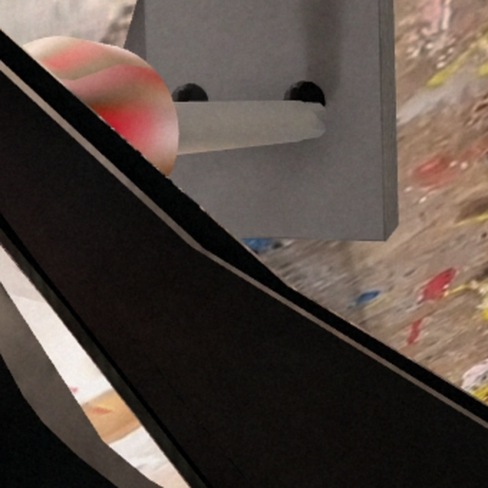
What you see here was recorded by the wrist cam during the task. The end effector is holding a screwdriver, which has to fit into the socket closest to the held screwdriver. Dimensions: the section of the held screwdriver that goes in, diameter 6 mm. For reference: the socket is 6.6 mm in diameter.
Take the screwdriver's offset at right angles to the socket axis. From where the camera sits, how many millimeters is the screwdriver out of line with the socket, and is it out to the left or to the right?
2.5 mm, to the right

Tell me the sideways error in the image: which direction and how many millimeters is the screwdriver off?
Right, 2.5 mm

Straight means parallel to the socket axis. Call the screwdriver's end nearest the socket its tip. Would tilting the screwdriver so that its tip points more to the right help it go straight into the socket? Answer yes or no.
no

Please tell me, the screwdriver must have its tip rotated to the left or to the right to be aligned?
To the left.

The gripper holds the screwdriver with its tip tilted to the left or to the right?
The tip is tilted to the right.

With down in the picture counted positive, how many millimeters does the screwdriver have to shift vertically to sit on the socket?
-2.4 mm

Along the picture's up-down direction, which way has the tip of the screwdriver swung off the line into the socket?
Downward
